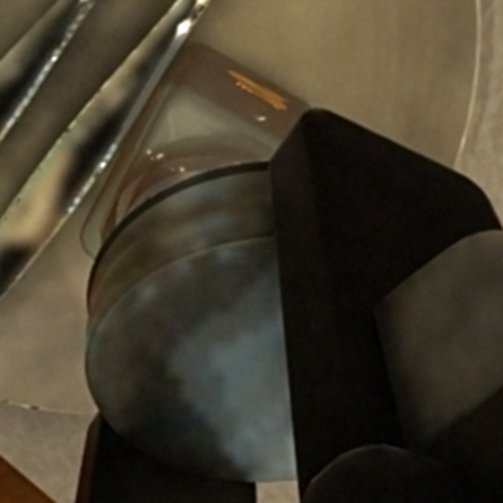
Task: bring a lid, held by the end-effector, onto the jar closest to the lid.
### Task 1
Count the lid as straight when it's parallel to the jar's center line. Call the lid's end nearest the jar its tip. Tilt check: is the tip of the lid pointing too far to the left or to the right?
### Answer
left

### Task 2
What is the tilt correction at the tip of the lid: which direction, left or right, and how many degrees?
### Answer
Right, 4°
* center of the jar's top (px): (206,259)
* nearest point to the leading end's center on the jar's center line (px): (191,369)
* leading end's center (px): (268,306)

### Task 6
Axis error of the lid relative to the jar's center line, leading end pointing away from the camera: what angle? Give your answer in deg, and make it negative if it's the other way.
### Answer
-19

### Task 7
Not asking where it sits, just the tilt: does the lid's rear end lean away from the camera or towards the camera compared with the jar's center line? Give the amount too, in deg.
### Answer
19 degrees away
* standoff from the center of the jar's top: 35.9 mm

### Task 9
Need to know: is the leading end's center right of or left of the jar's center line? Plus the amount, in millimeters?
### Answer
9.3 mm right

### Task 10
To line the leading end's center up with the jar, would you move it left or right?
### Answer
left
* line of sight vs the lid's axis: 45 degrees

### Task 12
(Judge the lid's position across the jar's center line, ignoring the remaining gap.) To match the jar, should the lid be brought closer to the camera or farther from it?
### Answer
Farther

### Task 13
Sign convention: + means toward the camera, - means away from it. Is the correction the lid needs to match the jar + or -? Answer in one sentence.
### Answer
The correction is -.
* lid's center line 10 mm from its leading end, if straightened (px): (271,347)
